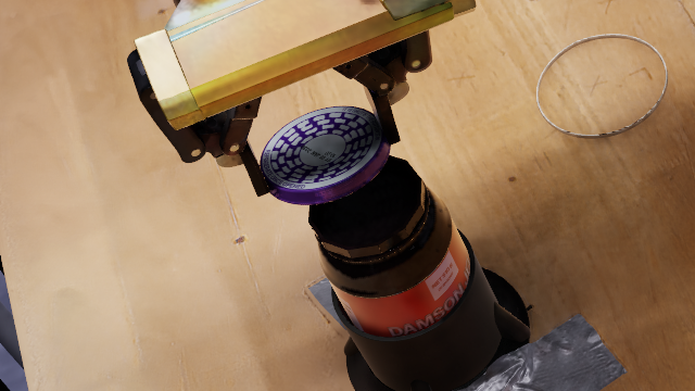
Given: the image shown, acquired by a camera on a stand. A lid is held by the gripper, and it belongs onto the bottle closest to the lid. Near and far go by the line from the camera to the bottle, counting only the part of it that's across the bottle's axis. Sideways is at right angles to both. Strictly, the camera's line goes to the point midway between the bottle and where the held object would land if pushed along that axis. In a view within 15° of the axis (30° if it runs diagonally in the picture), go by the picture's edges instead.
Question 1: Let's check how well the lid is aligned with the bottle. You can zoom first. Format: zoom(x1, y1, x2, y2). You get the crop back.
zoom(180, 50, 460, 330)
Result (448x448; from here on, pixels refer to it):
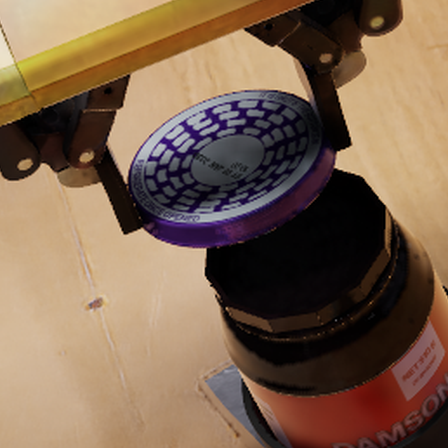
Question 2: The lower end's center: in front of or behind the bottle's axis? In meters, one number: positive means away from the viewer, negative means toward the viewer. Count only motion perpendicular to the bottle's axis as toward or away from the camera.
0.0252
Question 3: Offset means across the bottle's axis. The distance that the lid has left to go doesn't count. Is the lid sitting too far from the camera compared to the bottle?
Yes
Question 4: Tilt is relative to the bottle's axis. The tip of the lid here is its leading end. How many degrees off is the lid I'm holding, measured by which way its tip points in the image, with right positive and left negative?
-5°
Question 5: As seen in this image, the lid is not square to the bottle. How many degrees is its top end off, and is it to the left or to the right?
5 degrees, to the right
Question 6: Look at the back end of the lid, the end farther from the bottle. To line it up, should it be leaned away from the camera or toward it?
Toward it
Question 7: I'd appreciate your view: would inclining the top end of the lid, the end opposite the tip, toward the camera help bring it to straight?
Yes
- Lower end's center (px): [234, 176]
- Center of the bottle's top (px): [294, 240]
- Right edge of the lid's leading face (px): [332, 135]
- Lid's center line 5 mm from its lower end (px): [229, 164]
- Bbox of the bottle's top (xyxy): [204, 164, 386, 319]
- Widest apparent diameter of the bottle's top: 192 px
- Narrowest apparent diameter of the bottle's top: 143 px
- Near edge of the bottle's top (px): [328, 306]
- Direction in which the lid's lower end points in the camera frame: [0.28, 0.74, 0.61]
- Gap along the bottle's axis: 0.0116 m
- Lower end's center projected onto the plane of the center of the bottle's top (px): [245, 199]
